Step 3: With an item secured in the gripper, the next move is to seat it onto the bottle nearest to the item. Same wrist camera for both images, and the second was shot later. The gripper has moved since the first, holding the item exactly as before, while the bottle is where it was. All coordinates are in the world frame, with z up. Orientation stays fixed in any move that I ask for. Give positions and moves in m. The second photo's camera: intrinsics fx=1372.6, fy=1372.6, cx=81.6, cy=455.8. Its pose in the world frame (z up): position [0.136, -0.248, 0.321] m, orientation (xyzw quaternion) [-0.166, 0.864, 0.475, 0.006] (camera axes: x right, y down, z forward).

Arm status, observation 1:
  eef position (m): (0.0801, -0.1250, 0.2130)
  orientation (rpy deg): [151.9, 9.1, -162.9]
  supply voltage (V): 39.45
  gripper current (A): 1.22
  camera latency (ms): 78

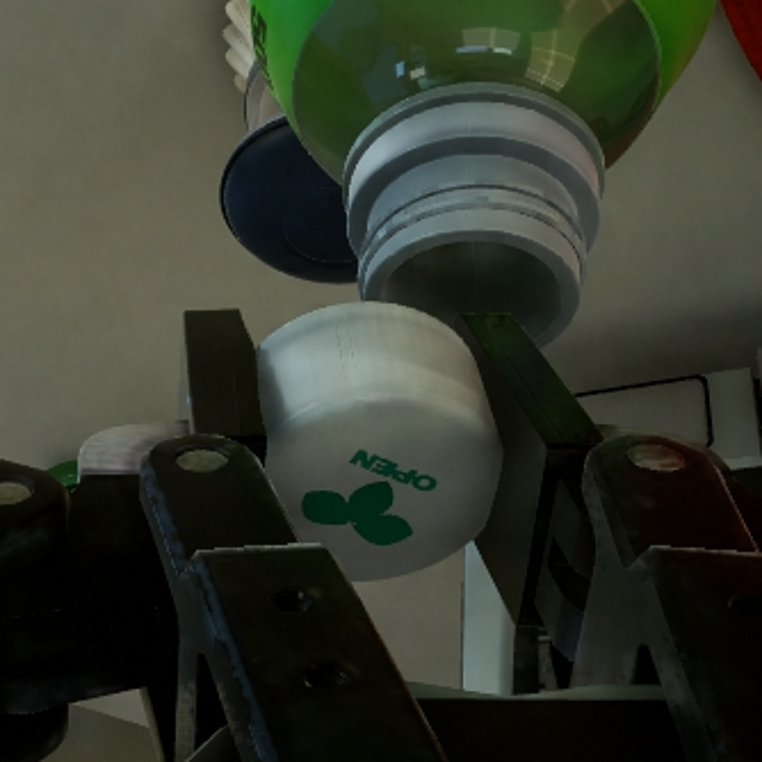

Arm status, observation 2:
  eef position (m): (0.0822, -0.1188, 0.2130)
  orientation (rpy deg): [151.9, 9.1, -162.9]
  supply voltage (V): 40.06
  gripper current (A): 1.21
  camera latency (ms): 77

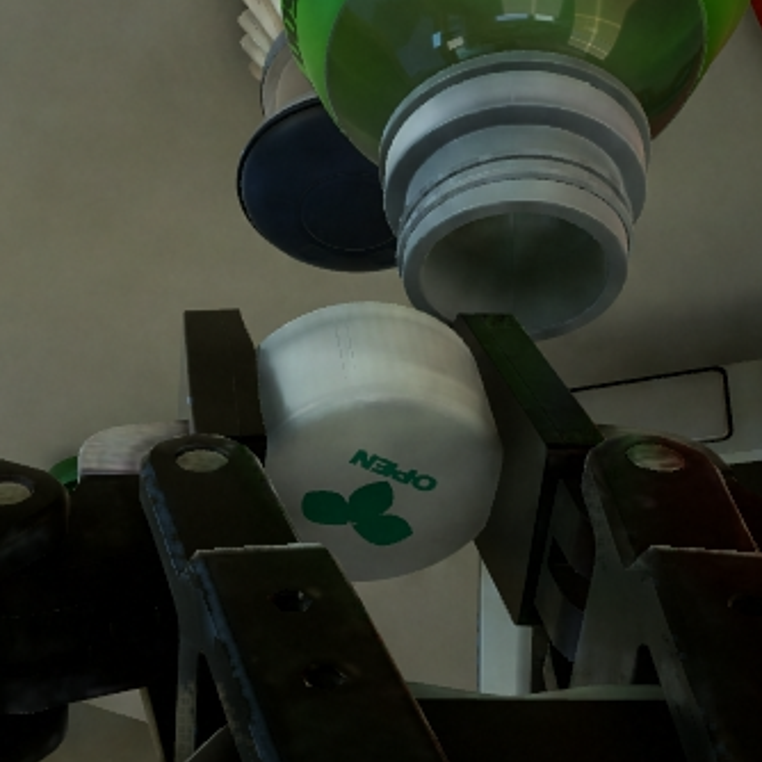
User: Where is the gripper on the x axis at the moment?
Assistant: 0.0822

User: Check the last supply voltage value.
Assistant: 40.06 V

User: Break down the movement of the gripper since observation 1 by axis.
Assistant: (0.0021, 0.0062, 0.0000)
